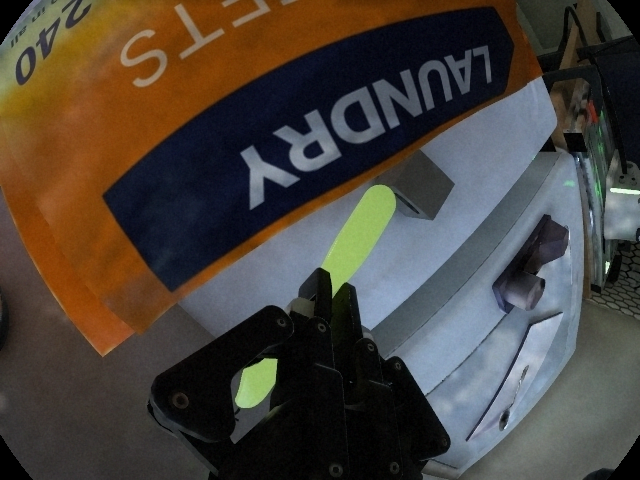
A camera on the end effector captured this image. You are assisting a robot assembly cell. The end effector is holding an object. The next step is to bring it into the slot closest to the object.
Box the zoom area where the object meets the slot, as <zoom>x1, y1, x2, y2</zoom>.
<zoom>280, 130, 480, 330</zoom>
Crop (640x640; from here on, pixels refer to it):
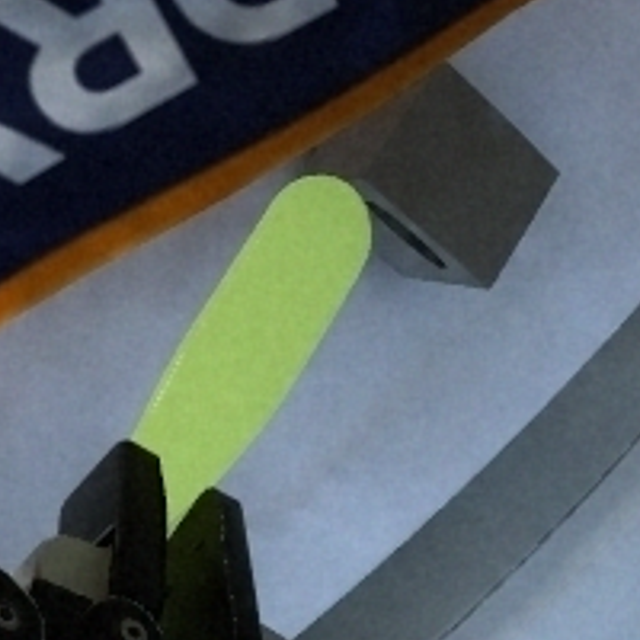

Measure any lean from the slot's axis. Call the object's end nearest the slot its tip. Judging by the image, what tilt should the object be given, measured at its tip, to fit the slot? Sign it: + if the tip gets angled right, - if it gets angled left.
2°

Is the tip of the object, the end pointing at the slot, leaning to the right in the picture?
No

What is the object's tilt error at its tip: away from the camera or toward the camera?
The tip is off by 3° away from the camera.

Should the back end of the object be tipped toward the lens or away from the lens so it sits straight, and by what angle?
Away from the lens, 3°

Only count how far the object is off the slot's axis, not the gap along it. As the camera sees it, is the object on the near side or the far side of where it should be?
the near side

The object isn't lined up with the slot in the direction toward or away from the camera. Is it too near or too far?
Too near

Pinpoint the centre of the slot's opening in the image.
(406, 235)

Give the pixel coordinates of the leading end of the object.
(349, 186)

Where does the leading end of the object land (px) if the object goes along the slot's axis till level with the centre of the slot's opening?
(356, 176)

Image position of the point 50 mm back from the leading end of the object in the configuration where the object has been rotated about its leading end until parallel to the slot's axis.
(198, 403)
